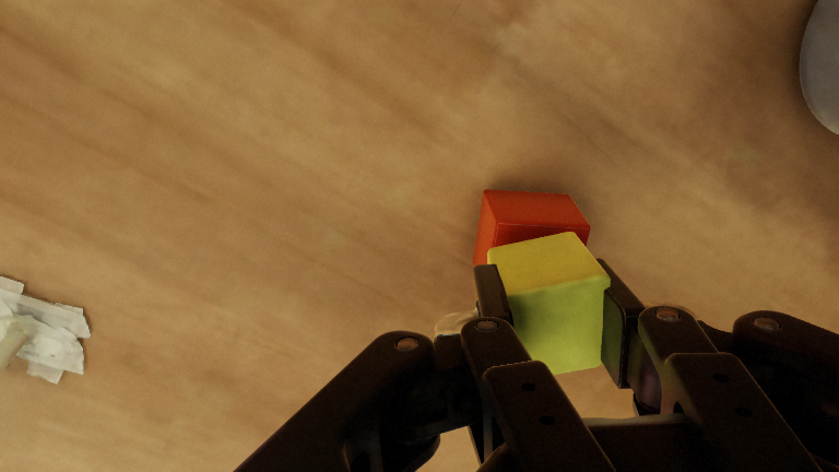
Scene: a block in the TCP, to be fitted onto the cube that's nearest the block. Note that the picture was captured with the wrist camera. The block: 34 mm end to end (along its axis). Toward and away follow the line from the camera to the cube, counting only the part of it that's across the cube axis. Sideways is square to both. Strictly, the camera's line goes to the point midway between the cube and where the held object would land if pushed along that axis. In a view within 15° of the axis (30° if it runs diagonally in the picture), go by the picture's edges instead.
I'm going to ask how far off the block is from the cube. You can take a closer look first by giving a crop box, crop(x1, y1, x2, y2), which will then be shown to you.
crop(430, 170, 650, 390)
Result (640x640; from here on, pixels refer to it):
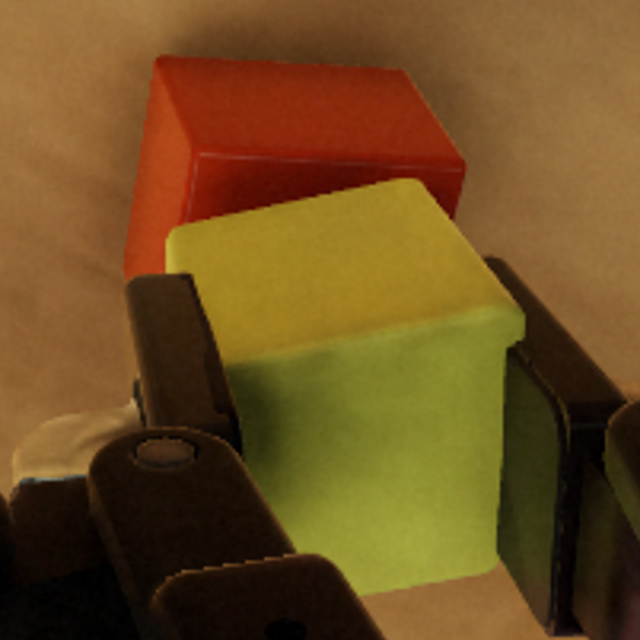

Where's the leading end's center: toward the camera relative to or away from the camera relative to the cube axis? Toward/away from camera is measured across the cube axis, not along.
Toward

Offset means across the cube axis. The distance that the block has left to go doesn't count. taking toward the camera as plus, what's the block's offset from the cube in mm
+2.8 mm

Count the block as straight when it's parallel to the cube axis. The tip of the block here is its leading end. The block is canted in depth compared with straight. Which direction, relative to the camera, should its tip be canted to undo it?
Toward the camera

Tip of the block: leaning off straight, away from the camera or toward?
Away
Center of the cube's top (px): (308, 278)
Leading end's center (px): (290, 315)
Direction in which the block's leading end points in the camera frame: [0.00, -0.35, 0.94]
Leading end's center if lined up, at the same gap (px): (328, 321)
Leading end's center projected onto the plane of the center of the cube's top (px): (271, 272)
